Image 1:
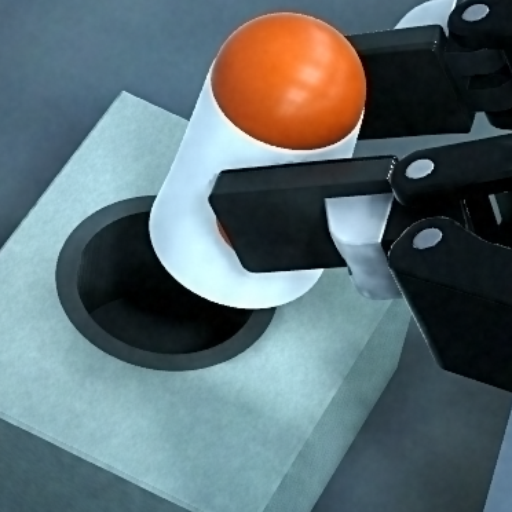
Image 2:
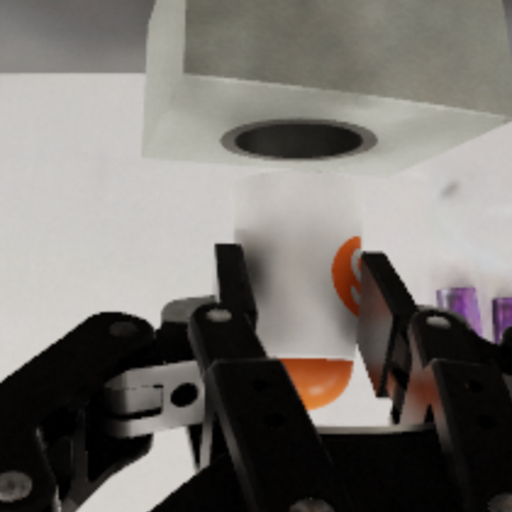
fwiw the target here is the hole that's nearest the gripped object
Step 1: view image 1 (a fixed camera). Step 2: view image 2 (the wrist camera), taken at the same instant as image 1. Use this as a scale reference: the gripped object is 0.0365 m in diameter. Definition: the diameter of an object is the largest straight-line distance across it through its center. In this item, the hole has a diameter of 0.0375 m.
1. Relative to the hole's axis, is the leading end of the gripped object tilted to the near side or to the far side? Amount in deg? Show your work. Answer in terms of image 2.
If it were straight, the gripped object would be seen about 78° from end-on
It's seen about 73° from end-on
Its tail end leans 78 - 73 = 5° to the near side, so its leading end points to the far side
Answer: far side, 5 degrees

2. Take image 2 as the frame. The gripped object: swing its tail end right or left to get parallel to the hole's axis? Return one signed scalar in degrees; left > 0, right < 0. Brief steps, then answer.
Leading end at [298, 192]
50 mm back along its center line: [294, 382]
If it were straight, that would be at [296, 381]
The difference has a component of 1.4 px left
At about 3.89 px/mm, that's 1.4 / 3.89 = 0.4 mm
Its tail end leans asin(0.4 / 50) = 0° that way
Answer: 0

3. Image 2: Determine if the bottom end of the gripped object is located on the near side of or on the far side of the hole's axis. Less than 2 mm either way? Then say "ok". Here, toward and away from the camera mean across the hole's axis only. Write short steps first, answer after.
Image 2: leading end at [298, 192], hole at [298, 142]
Image 1: leading end at [238, 236], hole at [167, 280]
Let g be the gap along the axis, d the offset away from image 2's camera, and s the offset to the right in image 2
s ≈ -0.4 mm
In image 2 it looks 13.2 mm out along the axis: 0.96 g + 0.27 d = 13.2
In image 1 it looks 12.6 mm across the axis (right is positive): -1.0 d - 0.01 s = 12.6
Solving: g = 17.3 mm, d = -12.6 mm
Answer: near side
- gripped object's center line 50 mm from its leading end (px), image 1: [294, 70]
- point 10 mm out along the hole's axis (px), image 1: [172, 250]
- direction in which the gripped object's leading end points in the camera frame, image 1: [-0.23, 0.63, 0.74]
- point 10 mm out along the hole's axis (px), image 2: [299, 176]
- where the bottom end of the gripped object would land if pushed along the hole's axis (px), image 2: [297, 129]
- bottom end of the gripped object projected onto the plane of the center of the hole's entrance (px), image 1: [228, 289]
